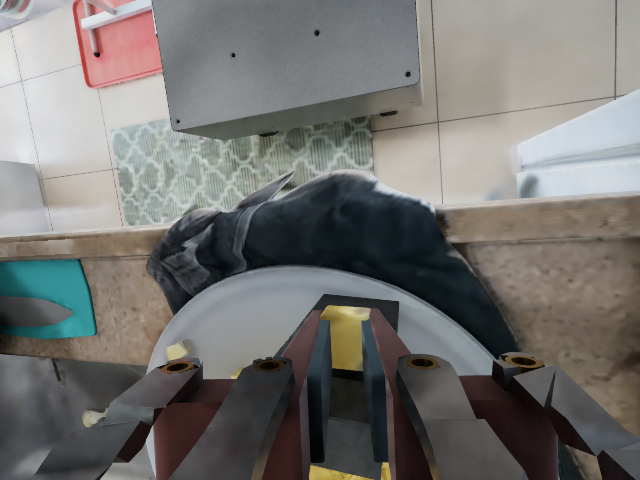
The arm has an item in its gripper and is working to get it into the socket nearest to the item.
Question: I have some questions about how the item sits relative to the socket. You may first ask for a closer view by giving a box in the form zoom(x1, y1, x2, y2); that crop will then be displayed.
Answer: zoom(280, 300, 440, 460)
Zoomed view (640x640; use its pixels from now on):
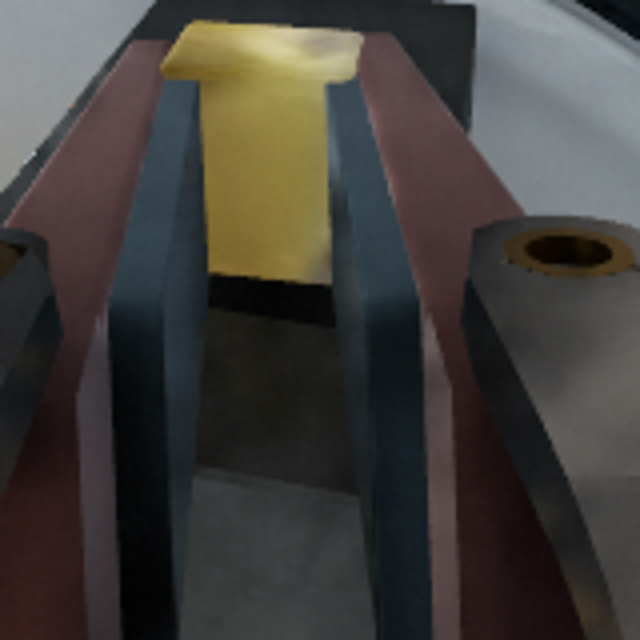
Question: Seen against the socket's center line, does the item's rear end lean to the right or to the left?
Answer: Left
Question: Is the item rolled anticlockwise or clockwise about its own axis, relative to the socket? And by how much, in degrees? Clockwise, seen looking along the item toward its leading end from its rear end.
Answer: 2° anticlockwise
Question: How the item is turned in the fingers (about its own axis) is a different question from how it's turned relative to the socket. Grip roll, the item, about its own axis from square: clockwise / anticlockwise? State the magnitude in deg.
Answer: 10° clockwise
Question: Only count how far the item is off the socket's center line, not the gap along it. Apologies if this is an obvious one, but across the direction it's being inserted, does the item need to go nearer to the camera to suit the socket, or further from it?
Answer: further
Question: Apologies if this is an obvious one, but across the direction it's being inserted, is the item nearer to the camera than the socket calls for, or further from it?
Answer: nearer
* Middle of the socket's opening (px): (266, 268)
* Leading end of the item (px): (265, 246)
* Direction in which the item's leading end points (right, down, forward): [0.02, 0.99, 0.14]
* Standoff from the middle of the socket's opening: 8.5 mm
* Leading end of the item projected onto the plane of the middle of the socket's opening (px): (263, 329)
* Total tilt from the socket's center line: 2°
